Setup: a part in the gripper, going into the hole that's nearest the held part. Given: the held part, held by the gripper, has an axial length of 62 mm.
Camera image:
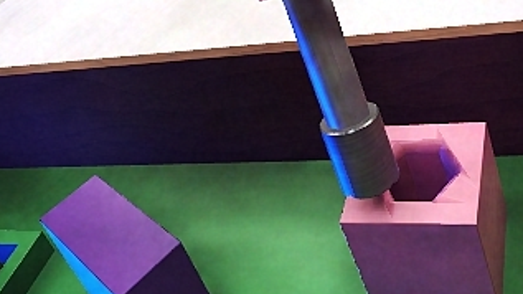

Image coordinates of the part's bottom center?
(371, 181)
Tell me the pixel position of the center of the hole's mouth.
(415, 169)
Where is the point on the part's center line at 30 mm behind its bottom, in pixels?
(321, 38)
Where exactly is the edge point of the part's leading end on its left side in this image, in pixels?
(342, 190)
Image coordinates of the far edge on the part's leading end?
(366, 165)
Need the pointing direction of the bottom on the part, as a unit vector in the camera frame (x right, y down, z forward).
[0.31, 0.92, 0.25]
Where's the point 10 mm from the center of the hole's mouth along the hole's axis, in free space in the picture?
(403, 132)
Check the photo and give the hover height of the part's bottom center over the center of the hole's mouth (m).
0.005 m
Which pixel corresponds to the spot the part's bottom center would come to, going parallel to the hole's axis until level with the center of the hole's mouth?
(377, 199)
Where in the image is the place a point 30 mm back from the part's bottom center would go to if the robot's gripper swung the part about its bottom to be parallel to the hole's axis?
(326, 54)
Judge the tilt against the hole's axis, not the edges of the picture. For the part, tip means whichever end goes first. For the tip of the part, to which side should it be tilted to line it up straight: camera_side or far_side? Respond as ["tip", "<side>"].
["tip", "far_side"]
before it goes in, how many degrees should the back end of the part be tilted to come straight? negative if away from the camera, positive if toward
+12°
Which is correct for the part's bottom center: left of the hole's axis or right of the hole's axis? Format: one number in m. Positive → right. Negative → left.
-0.009
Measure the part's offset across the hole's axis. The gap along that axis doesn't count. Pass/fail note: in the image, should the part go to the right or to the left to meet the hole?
To the right
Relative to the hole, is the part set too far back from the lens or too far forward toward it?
Too far forward toward the lens, 4 mm.
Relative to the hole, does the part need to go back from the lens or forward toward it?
Back from the lens, 4 mm.
